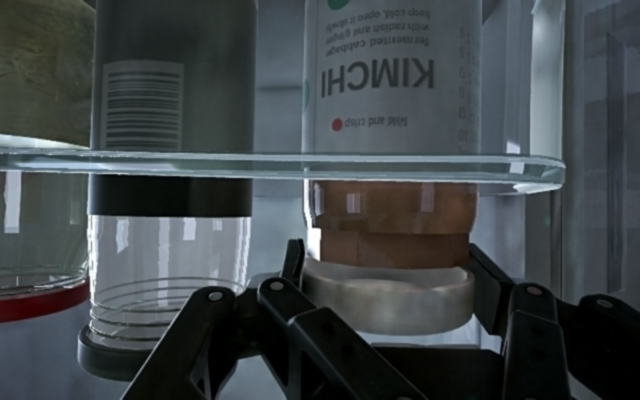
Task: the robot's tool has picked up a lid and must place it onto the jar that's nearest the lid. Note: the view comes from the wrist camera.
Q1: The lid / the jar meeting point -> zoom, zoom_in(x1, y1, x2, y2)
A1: zoom_in(290, 130, 560, 400)
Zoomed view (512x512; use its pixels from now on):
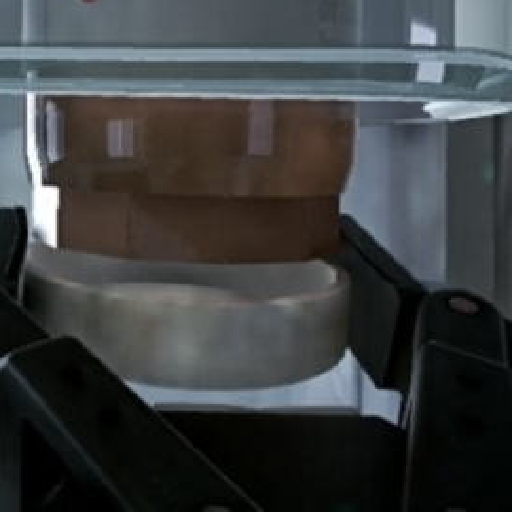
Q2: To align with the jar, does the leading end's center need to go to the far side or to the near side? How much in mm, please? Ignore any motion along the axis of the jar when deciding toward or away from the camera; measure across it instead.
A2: Hard to tell from this view: probably between 9.0 mm to the near side and 6.0 mm to the far side. A closer look or another angle would help.
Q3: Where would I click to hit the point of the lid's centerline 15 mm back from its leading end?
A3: (172, 322)
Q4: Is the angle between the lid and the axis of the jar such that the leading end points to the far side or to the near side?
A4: near side
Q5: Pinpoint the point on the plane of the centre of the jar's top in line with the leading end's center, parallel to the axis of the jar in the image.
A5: (175, 239)
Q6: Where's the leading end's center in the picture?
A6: (175, 257)
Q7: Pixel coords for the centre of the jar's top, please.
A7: (179, 239)
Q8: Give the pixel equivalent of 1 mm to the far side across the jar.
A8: 0.6
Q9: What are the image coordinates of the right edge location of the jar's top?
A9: (334, 246)
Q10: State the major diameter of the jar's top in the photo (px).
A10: 301 px
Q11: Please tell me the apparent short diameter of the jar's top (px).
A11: 38 px
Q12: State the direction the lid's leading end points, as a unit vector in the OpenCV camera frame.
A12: [0.03, -1.00, -0.03]
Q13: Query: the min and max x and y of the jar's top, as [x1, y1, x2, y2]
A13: [35, 223, 335, 264]
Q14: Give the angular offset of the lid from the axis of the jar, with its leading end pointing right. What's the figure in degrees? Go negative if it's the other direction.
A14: +1
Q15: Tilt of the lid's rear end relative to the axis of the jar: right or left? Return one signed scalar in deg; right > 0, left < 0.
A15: -1
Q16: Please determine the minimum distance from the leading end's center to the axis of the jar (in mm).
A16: 1.0 mm
